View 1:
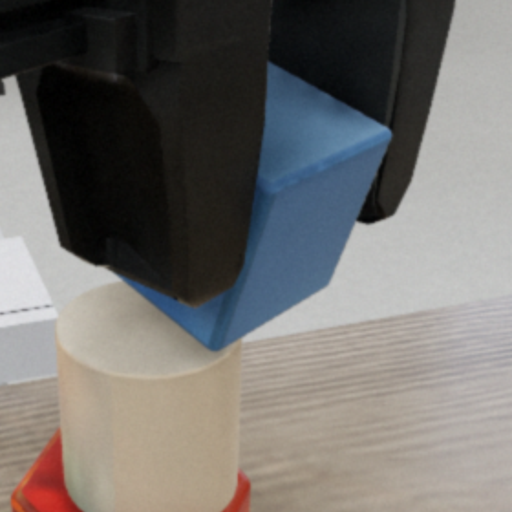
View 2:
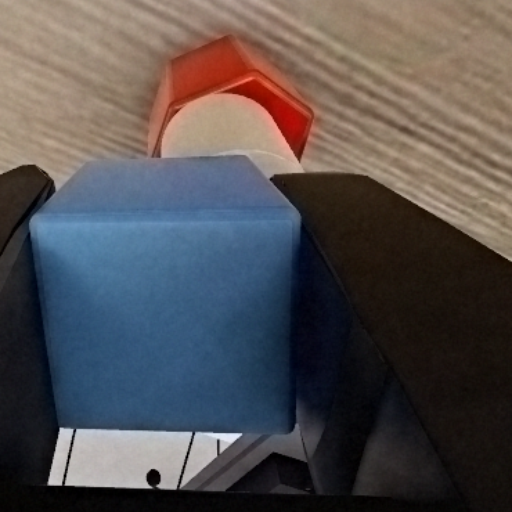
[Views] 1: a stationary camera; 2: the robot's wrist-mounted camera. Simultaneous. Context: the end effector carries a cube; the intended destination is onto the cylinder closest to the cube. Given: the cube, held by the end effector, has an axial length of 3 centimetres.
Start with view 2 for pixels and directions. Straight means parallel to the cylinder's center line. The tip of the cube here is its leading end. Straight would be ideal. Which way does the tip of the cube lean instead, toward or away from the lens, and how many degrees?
Away from the lens, 17°

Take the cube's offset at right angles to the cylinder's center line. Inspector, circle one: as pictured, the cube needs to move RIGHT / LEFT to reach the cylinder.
Right
